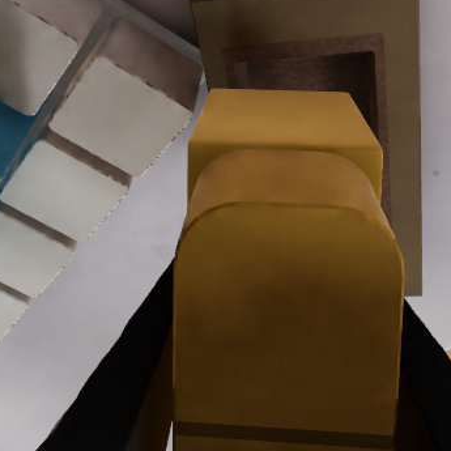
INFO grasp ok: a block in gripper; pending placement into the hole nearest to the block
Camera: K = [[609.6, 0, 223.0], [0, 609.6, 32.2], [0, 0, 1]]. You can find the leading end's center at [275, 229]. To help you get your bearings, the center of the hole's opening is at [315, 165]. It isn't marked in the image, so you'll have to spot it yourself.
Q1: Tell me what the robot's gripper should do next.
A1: Swing the block's rear end 3° left and 22° away from the camera, pivoting on its leading end. Roll it 8° counterclockwise, as seen from its rear end. Move the block 9.4 mm right and 1.5 mm away from the camera. Then slide it straight in.
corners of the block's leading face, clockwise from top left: [209, 87], [350, 92], [338, 364], [206, 356]
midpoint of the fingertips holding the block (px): [277, 282]
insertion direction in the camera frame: [0.09, -0.49, 0.87]
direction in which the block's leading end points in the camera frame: [0.06, -0.13, 0.99]
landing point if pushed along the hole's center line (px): [277, 160]
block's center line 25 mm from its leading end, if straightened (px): [273, 335]
